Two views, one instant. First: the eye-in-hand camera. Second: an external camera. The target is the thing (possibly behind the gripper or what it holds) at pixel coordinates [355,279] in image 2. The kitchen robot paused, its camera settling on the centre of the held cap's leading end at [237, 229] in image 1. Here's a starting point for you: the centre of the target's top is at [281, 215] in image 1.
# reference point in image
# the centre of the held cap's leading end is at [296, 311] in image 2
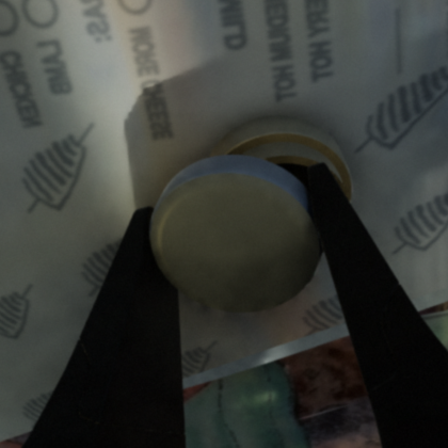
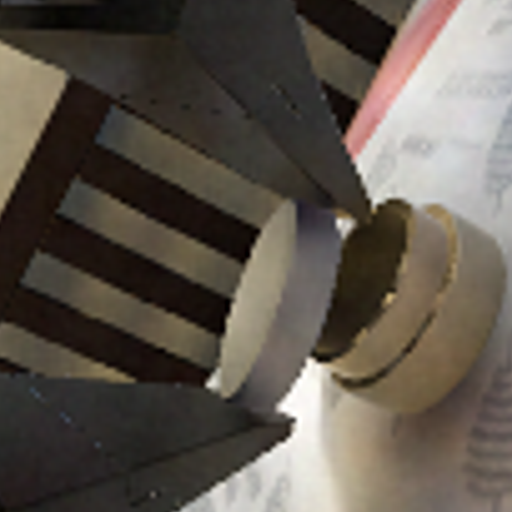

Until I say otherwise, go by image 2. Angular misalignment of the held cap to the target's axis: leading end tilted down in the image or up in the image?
Up

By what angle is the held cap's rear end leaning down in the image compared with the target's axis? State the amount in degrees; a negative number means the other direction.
8

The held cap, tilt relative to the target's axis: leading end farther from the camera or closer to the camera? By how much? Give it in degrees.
6 deg closer

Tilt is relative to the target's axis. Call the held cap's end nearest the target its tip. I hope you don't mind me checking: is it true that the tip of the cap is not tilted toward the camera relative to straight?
No

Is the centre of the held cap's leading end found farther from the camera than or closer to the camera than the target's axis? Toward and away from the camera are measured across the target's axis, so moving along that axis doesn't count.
Farther

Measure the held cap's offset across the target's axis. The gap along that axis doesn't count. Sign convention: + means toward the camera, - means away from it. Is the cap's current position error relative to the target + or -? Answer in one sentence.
The error is -.

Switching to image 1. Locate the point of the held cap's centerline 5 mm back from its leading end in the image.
[235, 241]

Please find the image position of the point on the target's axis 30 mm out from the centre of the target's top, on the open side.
[298, 301]

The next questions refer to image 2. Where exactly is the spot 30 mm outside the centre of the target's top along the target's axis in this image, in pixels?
[212, 203]

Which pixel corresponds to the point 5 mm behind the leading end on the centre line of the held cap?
[271, 303]

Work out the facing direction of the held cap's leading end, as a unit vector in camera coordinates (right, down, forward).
[0.93, 0.32, 0.18]

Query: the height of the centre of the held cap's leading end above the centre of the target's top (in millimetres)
5.8

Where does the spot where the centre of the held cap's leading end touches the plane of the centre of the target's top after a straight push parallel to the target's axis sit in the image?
[321, 324]

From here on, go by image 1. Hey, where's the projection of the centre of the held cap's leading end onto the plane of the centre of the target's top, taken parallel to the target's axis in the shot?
[236, 215]

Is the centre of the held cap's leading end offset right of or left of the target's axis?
Left
